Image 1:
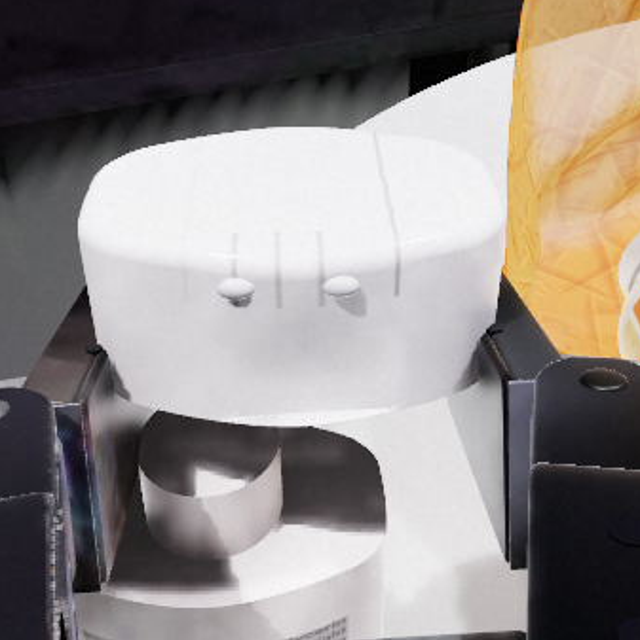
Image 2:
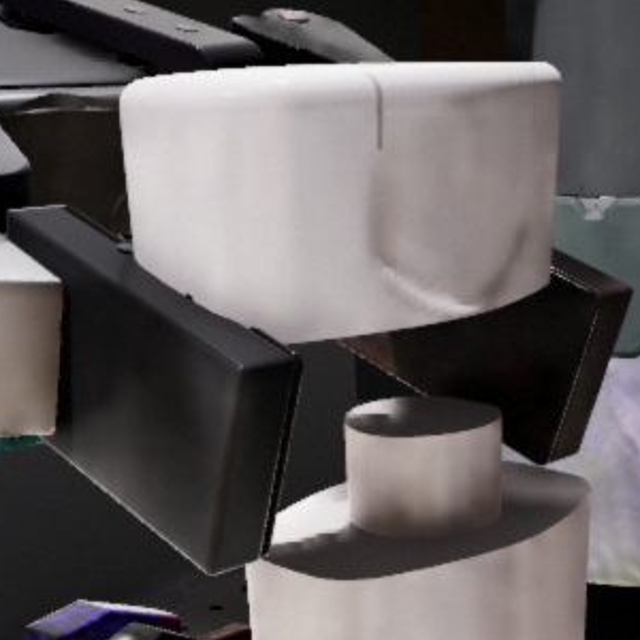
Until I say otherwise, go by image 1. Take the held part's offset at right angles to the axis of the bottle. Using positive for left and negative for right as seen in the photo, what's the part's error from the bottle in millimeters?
-11.8 mm
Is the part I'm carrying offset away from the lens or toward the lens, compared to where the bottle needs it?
It's offset away from the lens.
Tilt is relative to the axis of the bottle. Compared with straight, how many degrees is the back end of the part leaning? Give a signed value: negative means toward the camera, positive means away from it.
+3°
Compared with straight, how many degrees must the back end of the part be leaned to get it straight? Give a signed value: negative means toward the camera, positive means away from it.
-3°
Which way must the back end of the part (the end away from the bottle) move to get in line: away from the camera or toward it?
Toward it
